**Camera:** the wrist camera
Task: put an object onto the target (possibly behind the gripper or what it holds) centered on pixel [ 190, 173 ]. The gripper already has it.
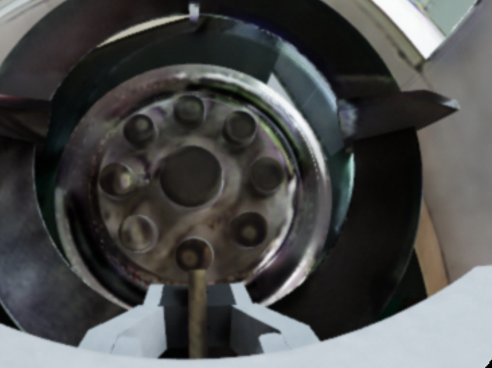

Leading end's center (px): (194, 148)
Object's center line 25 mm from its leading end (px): (194, 131)
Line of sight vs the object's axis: 19 degrees
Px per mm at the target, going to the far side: 1.5
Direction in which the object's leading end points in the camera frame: [-0.02, 0.28, 0.96]
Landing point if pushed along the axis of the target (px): (194, 161)
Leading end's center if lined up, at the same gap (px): (189, 162)
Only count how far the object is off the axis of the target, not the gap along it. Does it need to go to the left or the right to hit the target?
left
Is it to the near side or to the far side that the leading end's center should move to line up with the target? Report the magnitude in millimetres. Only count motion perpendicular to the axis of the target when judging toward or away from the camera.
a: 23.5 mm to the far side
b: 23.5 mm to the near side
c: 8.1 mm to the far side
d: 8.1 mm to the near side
d
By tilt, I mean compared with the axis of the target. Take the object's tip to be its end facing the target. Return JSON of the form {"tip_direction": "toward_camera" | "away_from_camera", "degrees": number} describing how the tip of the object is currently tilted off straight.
{"tip_direction": "away_from_camera", "degrees": 2}
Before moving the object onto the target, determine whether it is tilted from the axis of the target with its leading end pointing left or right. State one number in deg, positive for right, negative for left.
-1
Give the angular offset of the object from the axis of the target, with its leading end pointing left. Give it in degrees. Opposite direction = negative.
1
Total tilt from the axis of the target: 2 degrees
